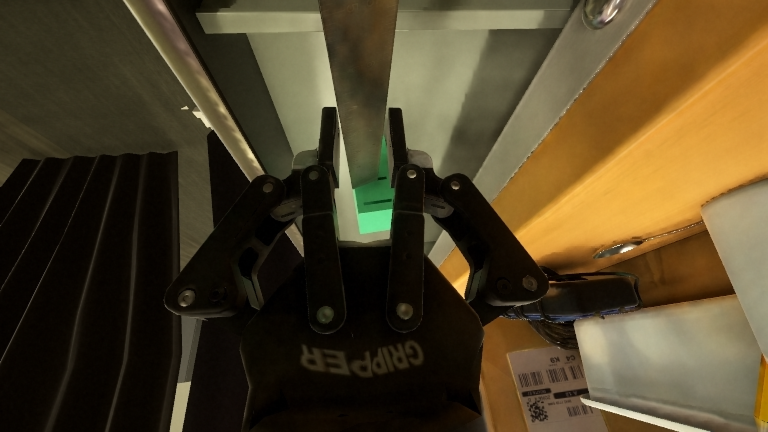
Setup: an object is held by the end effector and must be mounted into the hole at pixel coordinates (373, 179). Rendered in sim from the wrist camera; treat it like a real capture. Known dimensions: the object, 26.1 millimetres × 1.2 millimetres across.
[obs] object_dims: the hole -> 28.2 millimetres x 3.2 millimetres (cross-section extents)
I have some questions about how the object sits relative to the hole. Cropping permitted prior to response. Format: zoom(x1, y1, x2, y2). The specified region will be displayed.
zoom(290, 70, 470, 250)
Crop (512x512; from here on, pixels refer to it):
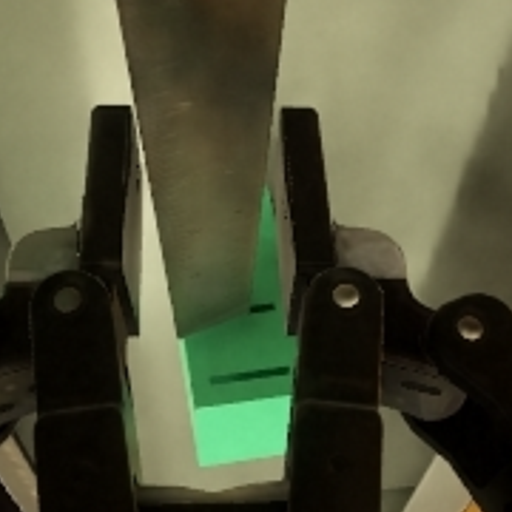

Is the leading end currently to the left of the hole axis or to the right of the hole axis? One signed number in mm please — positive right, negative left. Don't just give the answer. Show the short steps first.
Leading end at (213, 324), hole at (236, 311)
Gap along the axis ≈ 11.1 mm
Pushed straight in, it lands at (213, 342)
Its miss has a component of 22.7 px left
Scale that way ≈ 2.82 px/mm
Offset = 22.7 / 2.82 = 8.0 mm
Answer: -8.0

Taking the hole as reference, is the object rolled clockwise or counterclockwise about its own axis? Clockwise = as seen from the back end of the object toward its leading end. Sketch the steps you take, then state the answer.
Across its leading end, its midline runs from (177, 339) to (249, 311)
Matched to the hole, that would run from (175, 330) to (251, 319)
So it's rolled about 13° counterclockwise
Answer: Counterclockwise

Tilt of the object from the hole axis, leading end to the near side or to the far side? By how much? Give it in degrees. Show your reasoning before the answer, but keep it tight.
If it were straight, the object would be seen about 34° from end-on
It's seen about 18° from end-on
Its back end leans 34 - 18 = 16° to the near side, so its leading end points to the far side
Answer: Far side, 16°

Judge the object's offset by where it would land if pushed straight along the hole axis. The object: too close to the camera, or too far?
Too close

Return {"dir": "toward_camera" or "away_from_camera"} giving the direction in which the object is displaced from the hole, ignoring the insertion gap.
{"dir": "toward_camera"}

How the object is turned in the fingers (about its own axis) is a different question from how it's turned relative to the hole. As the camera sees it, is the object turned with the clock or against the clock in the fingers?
against
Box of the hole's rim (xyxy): [197, 303, 276, 320]
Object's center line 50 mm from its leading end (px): (212, 267)
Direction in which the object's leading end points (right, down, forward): [-0.06, 0.20, 0.98]
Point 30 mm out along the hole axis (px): (238, 258)
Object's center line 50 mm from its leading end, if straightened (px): (211, 224)
